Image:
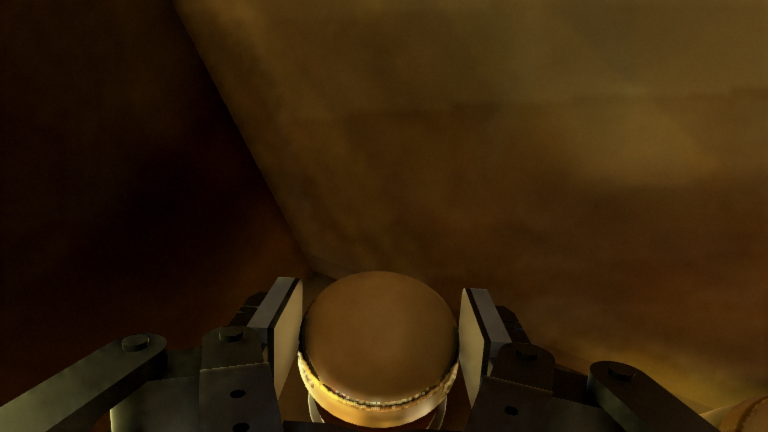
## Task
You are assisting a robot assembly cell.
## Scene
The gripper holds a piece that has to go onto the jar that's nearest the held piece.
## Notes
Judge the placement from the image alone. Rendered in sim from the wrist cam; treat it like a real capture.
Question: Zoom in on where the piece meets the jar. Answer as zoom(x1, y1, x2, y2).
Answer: zoom(200, 142, 490, 432)
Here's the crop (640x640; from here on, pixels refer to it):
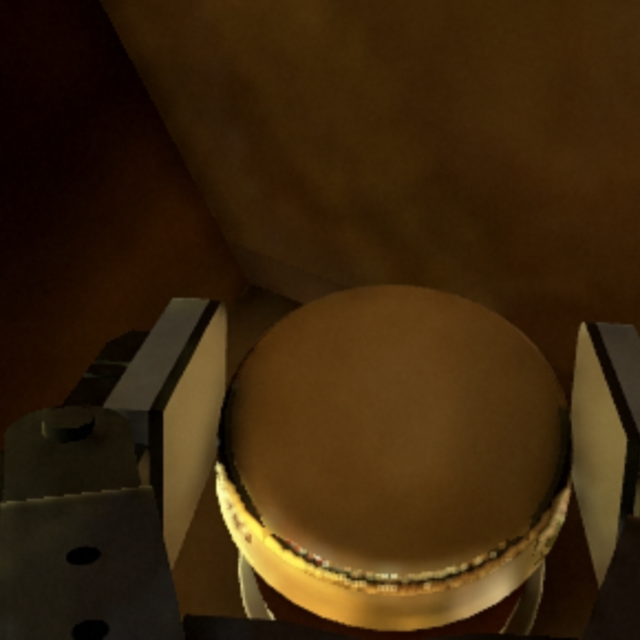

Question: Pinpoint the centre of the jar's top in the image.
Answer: (391, 522)

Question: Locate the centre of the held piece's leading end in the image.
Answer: (394, 458)

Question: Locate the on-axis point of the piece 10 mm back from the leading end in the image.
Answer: (396, 419)

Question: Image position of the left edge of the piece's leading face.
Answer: (217, 455)

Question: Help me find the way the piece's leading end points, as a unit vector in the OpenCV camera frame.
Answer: [-0.04, 0.72, 0.69]

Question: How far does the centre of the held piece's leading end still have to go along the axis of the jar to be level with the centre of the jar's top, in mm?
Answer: Hard to tell from nearly end-on: probably 1 to 19 mm. A look from the side would settle it.

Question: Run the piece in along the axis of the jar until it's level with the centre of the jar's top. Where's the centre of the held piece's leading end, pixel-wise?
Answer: (394, 476)

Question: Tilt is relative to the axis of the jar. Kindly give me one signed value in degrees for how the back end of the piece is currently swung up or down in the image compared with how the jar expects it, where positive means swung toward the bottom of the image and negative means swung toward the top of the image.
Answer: -15°

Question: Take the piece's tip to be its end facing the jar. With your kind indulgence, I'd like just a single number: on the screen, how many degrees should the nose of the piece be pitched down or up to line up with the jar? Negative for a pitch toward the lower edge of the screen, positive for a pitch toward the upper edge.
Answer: +15°

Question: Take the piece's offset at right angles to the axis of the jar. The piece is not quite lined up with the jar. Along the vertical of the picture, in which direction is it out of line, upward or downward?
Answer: Upward

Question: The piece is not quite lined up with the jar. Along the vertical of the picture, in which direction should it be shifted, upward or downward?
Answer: Downward

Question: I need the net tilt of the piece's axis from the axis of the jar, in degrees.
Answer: 16°
